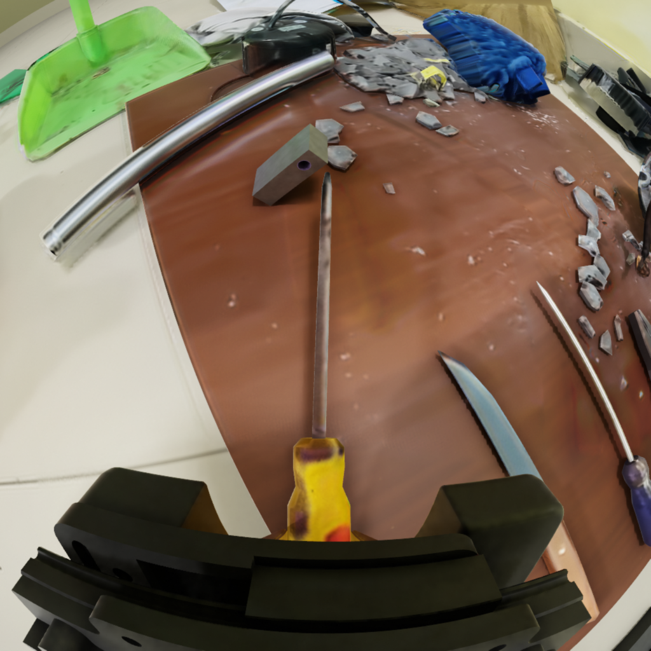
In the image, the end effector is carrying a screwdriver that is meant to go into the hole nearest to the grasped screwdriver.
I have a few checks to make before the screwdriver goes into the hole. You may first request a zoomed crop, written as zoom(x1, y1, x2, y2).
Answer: zoom(270, 120, 380, 230)
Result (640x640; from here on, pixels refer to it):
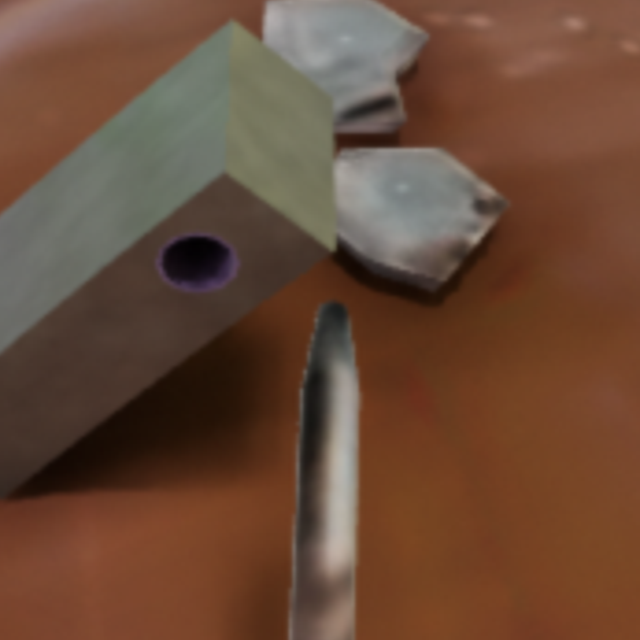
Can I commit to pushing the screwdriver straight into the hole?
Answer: No. Tilt the screwdriver's tail end 5° towards the camera, pivoting on its leading end. Shift the screwdriver 15 mm left and 3 mm away from the camera. Then push it straight in.
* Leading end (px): [332, 310]
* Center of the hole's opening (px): [197, 263]
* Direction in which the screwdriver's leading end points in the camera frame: [0.00, -0.96, 0.28]
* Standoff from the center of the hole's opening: 10 mm
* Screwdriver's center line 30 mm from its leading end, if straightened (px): [335, 517]
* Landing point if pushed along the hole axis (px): [331, 248]
